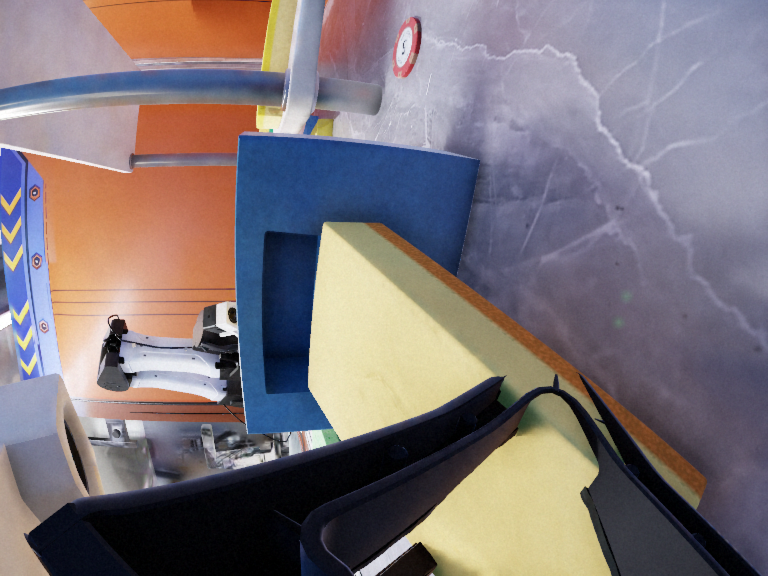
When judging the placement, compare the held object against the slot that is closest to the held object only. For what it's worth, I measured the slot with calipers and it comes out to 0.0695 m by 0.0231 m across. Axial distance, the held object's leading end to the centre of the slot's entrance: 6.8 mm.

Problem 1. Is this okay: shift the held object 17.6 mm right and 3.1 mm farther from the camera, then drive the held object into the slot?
Not yet. That move goes the wrong way. Tilt the held object's back end 13° left and 9° closer to the camera, pivoting on its leading end. Move the held object 17.6 mm left and 3.1 mm farther from the camera. Then slide it straight in.

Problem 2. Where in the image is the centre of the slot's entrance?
[292, 321]

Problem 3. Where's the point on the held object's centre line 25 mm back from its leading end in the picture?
[374, 352]

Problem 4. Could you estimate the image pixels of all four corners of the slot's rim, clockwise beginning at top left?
[262, 231], [330, 233], [318, 391], [264, 394]

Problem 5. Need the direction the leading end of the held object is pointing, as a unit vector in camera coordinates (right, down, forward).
[-0.51, -0.48, 0.71]

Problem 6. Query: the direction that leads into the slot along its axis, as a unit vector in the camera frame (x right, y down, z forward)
[-0.30, -0.42, 0.86]

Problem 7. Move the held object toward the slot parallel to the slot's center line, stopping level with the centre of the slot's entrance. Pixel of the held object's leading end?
[336, 301]

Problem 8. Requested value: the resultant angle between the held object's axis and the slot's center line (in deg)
15
